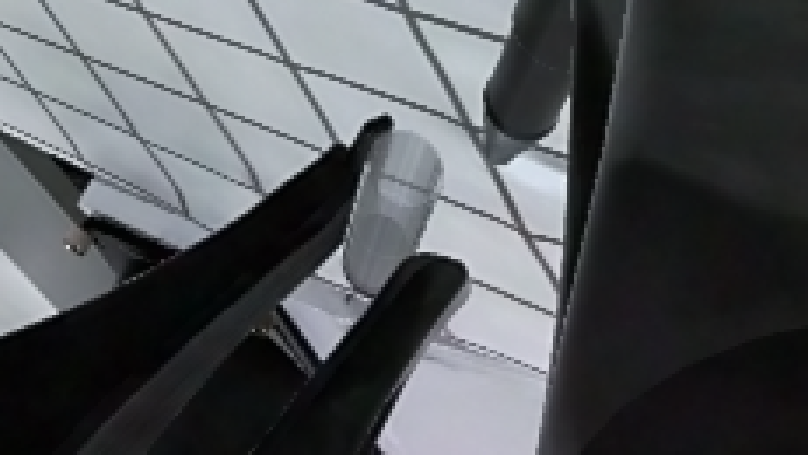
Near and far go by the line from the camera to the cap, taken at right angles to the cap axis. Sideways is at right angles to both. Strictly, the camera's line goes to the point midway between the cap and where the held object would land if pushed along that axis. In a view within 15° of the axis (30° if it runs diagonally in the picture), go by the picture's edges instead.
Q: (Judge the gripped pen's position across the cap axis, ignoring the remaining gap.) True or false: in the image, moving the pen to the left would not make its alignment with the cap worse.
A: True
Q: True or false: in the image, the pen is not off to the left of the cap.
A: True
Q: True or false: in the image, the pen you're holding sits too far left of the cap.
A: False
